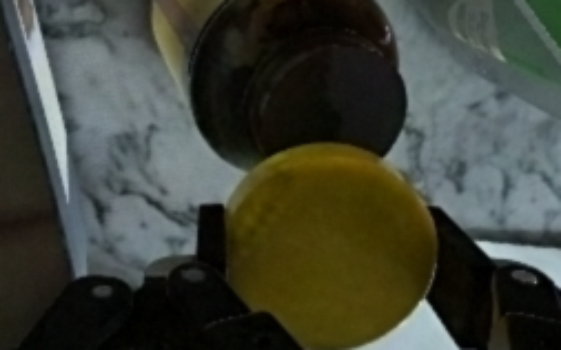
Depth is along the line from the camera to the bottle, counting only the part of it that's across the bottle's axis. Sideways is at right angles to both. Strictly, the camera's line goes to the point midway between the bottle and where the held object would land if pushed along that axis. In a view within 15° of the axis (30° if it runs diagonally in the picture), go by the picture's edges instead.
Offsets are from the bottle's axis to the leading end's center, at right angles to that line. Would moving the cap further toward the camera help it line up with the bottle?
Yes
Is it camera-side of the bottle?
No.
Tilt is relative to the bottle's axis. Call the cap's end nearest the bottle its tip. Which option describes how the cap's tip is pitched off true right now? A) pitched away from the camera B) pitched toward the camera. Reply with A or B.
A
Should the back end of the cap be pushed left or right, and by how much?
Right, 5°
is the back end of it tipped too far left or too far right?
left
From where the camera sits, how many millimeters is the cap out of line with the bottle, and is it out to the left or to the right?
25.8 mm, to the left
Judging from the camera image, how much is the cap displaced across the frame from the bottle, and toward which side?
25.8 mm toward the left
